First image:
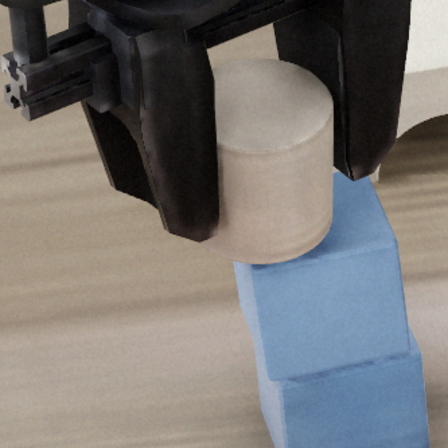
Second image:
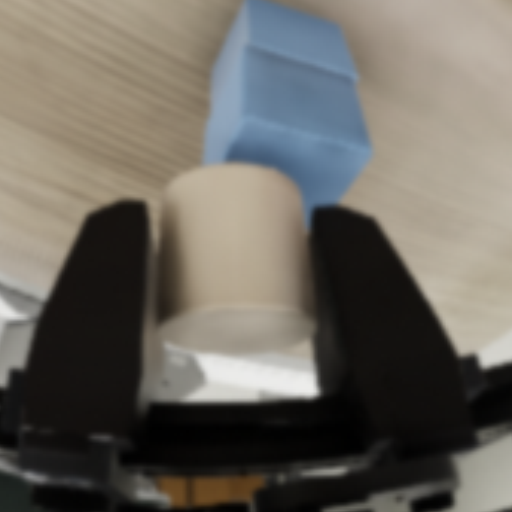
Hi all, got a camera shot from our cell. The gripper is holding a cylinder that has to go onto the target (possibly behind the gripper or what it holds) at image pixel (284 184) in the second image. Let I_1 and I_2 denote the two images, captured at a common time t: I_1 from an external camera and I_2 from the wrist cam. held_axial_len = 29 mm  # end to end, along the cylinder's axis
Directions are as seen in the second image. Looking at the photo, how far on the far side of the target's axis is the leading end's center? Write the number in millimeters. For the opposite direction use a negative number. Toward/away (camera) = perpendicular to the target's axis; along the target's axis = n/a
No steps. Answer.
-1
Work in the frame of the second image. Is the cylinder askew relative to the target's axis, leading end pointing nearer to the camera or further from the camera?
nearer
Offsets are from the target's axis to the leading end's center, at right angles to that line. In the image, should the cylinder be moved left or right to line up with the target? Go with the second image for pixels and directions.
Right
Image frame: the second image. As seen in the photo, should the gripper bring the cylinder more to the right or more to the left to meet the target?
It should bring it more to the right.
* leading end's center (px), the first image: (259, 218)
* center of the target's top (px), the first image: (309, 215)
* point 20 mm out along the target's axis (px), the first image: (299, 132)
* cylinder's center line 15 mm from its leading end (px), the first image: (259, 160)
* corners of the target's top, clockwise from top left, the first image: (221, 192), (365, 162), (398, 239), (251, 270)
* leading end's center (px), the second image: (231, 201)
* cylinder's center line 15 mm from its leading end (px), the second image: (234, 266)
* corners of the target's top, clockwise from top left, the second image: (243, 119), (377, 154), (317, 234), (197, 208)
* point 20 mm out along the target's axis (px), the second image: (292, 261)
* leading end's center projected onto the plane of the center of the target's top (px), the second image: (231, 184)
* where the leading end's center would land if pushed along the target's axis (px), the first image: (261, 237)
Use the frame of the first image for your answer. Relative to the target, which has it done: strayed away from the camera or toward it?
toward
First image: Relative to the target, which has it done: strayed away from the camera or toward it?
toward
